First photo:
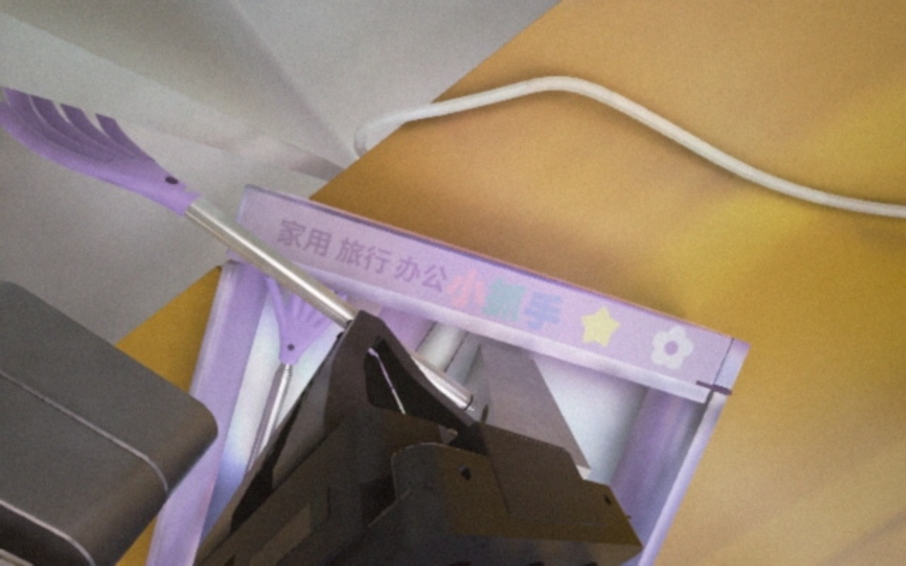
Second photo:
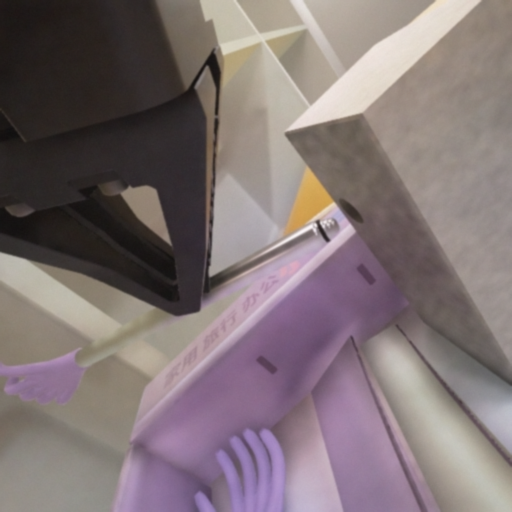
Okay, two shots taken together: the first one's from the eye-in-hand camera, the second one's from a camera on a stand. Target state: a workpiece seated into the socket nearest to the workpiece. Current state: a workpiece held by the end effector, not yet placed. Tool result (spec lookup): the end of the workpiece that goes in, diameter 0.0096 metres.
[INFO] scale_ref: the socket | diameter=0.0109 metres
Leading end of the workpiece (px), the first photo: (474, 408)
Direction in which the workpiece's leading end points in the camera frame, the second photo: [0.82, -0.45, -0.35]
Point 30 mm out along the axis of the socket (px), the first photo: (421, 396)
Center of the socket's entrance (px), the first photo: (484, 416)
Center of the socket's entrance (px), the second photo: (350, 211)
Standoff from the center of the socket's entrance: 5.3 mm
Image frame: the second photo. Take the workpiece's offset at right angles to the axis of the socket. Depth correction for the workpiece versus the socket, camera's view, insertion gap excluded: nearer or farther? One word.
nearer
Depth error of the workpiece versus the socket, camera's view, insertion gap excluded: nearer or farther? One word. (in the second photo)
farther
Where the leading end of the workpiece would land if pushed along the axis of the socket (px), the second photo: (349, 212)
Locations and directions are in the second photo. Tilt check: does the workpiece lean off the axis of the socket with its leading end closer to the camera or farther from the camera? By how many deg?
15 degrees closer
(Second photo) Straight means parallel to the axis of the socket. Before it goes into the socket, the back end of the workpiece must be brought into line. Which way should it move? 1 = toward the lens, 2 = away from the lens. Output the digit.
1
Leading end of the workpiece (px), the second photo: (337, 223)
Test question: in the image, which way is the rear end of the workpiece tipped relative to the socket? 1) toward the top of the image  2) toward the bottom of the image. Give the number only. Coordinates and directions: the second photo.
1
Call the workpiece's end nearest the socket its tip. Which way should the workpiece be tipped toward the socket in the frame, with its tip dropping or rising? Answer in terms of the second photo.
rising
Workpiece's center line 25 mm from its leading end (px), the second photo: (274, 257)
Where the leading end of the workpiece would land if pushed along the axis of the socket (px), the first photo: (485, 411)
